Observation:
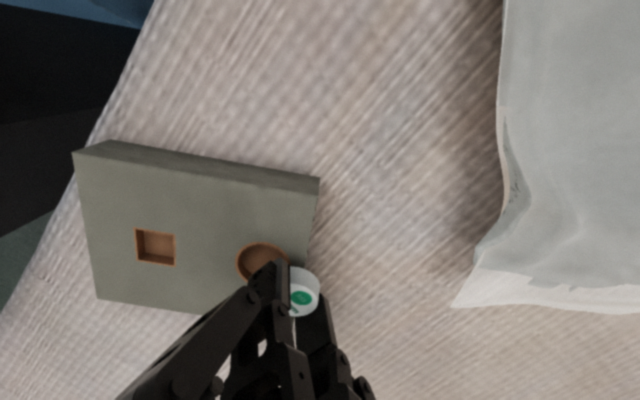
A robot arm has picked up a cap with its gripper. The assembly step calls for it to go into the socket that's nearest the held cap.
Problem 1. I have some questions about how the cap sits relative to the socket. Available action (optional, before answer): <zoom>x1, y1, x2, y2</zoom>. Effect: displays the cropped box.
<zoom>190, 160, 410, 380</zoom>
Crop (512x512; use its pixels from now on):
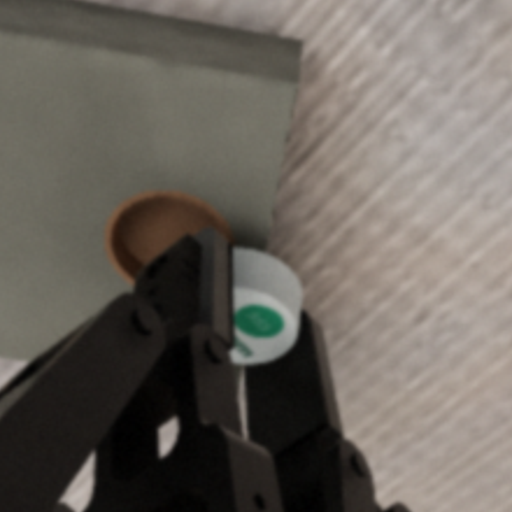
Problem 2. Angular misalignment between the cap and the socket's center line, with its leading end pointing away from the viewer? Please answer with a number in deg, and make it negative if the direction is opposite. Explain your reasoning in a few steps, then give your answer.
If it were straight, the cap would be seen about 41° from end-on
It's seen about 51° from end-on
Its tail end leans 51 - 41 = 10° away from the viewer, so its leading end points toward the viewer
So: -10
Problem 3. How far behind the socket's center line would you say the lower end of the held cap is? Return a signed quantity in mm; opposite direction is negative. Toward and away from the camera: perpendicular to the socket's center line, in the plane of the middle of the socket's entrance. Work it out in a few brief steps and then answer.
Leading end at (243, 287), socket at (169, 246)
Gap along the axis ≈ 6.9 mm
Pushed straight in, it lands at (246, 270)
Its miss has a component of 6.7 px away from the viewer
Scale that way ≈ 2.99 px/mm
Offset = 6.7 / 2.99 = 2.2 mm
So: 2.2
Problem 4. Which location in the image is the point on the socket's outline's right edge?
(227, 259)
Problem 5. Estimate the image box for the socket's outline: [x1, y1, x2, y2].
[111, 196, 228, 293]
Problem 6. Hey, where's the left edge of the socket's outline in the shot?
(111, 232)
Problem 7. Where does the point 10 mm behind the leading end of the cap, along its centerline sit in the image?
(237, 319)
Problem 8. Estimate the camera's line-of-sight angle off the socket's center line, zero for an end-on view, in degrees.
39°
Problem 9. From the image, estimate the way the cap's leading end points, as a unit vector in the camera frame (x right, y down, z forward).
[0.10, -0.57, 0.82]
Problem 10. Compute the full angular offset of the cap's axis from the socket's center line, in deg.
11°
